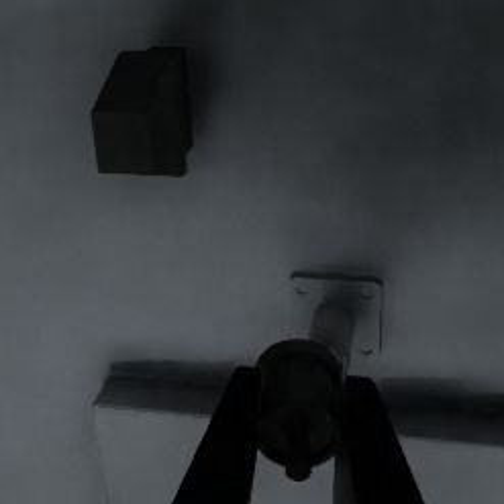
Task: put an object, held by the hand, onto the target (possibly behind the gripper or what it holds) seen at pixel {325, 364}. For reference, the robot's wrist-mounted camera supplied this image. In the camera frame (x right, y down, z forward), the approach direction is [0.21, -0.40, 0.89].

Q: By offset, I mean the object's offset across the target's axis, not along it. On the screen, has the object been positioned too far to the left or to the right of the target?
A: It has been positioned too far to the left.
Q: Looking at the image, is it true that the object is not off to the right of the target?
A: Yes
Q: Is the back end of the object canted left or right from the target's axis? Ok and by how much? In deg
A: Right, 9°
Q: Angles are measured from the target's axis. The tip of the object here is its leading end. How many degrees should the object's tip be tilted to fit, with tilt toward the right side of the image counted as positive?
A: 9°
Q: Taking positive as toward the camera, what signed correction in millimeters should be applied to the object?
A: -2.2 mm
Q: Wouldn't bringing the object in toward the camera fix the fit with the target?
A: No
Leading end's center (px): (297, 373)
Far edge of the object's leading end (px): (290, 406)
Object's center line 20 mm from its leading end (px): (298, 461)
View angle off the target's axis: 36°
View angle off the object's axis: 38°
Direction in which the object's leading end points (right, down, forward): [0.06, -0.44, 0.89]
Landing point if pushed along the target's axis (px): (303, 348)
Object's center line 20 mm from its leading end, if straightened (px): (276, 455)
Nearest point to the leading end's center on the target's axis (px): (320, 389)
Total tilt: 9°
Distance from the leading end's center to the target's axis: 4.8 mm
